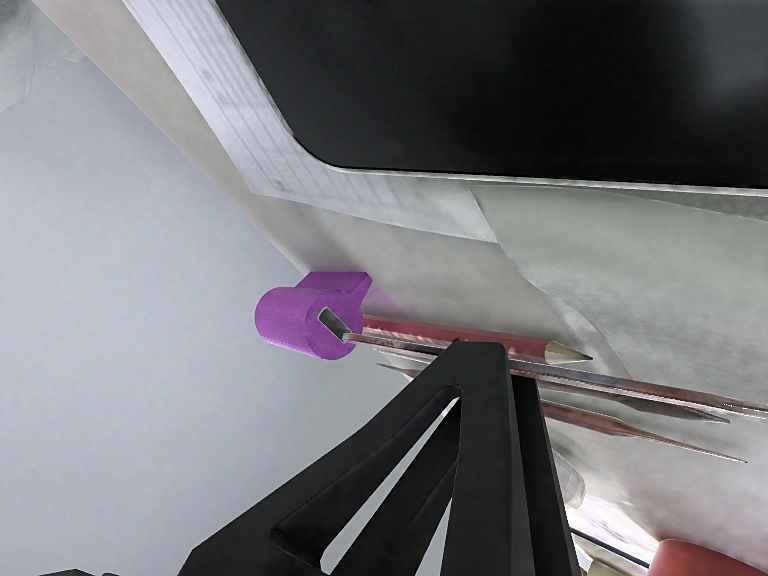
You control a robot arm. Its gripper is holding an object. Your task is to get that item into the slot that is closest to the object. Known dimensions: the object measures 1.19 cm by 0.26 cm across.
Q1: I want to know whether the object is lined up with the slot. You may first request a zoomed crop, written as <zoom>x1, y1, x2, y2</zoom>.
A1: <zoom>260, 250, 430, 420</zoom>
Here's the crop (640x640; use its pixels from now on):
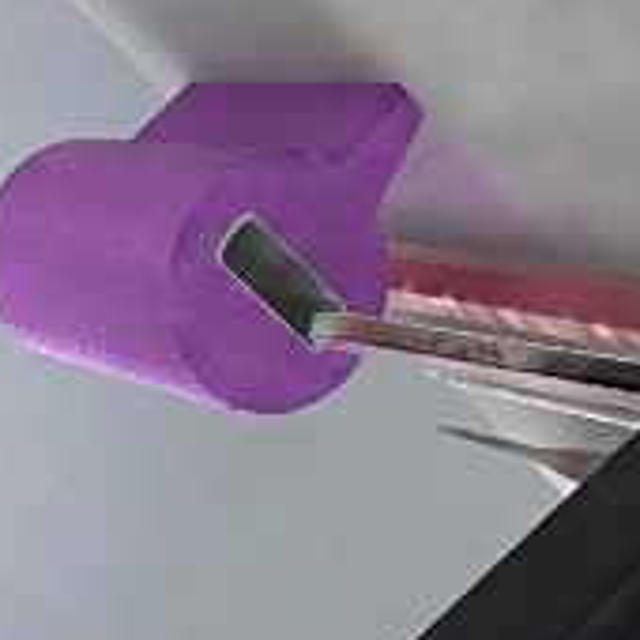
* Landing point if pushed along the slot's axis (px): (310, 327)
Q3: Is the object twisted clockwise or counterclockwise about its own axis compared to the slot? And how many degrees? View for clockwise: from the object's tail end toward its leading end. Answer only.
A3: 22 deg counterclockwise
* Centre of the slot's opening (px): (283, 283)
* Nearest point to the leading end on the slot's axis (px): (296, 285)
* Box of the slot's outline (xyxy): [216, 213, 346, 351]
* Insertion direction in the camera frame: [-0.62, -0.03, 0.78]
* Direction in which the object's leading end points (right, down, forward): [-0.71, -0.03, 0.70]
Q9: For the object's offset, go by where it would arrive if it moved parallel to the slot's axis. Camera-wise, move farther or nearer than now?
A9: Nearer
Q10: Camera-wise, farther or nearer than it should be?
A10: Farther
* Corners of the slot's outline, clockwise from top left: (248, 213), (346, 307), (316, 351), (216, 257)
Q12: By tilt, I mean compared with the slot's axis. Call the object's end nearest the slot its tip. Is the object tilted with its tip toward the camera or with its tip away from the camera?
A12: It's tilted 7° with its tip toward the camera.
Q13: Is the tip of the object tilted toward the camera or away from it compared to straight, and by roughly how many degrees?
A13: Toward the camera, 7°
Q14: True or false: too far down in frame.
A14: True
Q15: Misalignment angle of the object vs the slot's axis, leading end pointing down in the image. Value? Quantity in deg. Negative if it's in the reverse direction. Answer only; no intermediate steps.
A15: 1
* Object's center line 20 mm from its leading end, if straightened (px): (456, 358)
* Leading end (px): (324, 330)
